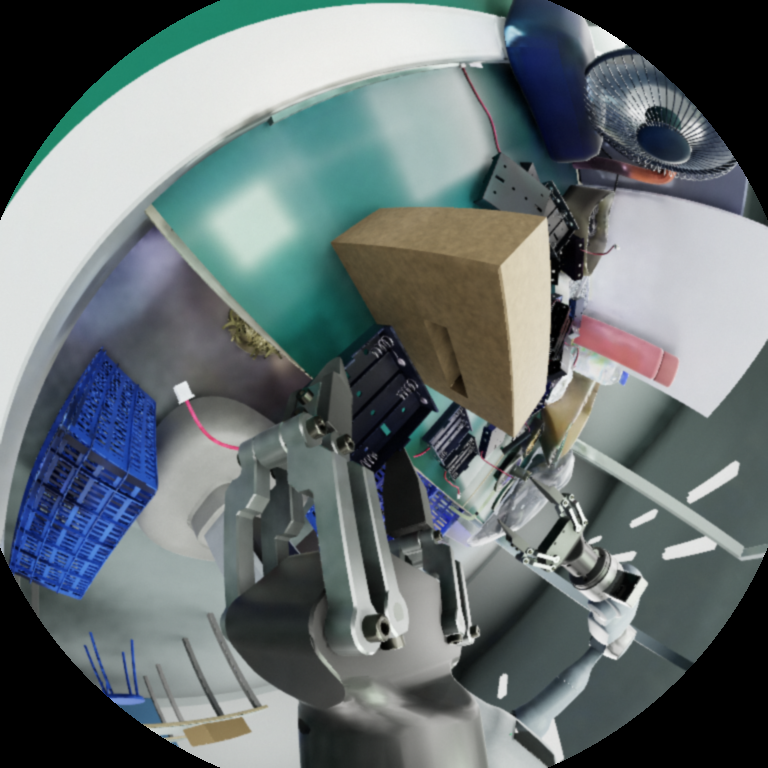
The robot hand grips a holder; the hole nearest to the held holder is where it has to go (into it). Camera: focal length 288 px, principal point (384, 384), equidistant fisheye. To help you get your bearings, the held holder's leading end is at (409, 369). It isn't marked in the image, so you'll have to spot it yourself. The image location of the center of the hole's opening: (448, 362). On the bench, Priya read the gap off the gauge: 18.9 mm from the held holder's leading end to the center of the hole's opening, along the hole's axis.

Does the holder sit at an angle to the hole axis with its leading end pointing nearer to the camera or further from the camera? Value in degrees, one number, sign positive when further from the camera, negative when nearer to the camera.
+6.3
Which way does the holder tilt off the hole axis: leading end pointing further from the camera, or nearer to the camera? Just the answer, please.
further
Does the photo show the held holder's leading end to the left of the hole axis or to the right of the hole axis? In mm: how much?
left, 13.4 mm
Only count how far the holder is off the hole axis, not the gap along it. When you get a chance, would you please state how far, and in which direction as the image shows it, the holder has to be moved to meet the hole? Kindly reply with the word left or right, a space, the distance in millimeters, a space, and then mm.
right 13.4 mm
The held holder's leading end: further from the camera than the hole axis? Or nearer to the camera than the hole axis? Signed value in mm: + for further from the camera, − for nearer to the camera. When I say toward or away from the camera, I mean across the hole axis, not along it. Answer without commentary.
-1.0
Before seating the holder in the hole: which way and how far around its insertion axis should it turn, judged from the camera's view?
clockwise 13.1°
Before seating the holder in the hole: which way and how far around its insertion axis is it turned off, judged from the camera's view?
counterclockwise 13.1°
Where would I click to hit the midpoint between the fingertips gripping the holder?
(367, 401)
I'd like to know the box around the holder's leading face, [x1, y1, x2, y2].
[374, 322, 440, 410]
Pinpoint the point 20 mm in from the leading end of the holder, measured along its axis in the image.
(385, 394)
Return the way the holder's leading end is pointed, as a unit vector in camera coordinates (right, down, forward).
[0.67, -0.68, 0.30]
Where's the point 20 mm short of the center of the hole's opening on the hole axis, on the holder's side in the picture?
(426, 387)
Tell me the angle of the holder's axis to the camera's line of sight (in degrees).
66.6°
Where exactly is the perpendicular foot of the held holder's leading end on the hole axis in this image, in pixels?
(427, 386)
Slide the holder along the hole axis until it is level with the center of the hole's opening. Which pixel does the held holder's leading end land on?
(431, 346)
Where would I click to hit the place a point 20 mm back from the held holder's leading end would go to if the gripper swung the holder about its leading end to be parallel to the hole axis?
(385, 395)
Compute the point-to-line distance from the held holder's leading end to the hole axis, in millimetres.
13.4 mm
